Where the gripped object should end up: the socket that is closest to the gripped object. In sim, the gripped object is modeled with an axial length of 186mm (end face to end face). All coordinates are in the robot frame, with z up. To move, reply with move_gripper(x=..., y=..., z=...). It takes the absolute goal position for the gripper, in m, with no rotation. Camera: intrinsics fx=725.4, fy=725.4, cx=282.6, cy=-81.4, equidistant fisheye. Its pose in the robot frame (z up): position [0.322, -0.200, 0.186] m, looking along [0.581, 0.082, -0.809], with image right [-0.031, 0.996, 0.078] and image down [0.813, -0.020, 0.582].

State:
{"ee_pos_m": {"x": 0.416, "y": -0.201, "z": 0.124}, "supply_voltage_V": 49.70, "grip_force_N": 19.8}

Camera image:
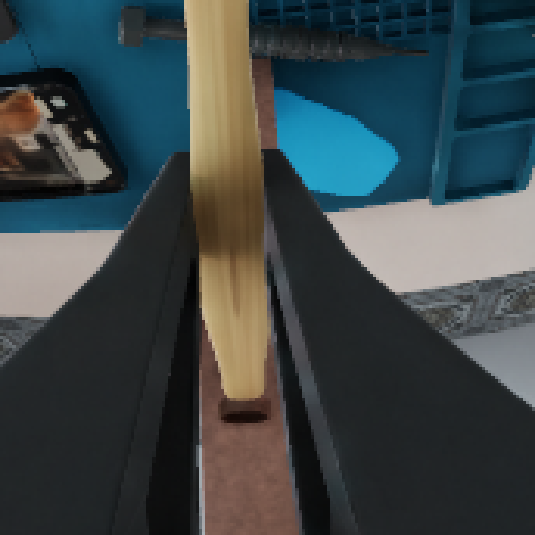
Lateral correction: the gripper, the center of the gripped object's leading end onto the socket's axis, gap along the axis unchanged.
move_gripper(x=0.416, y=-0.201, z=0.127)
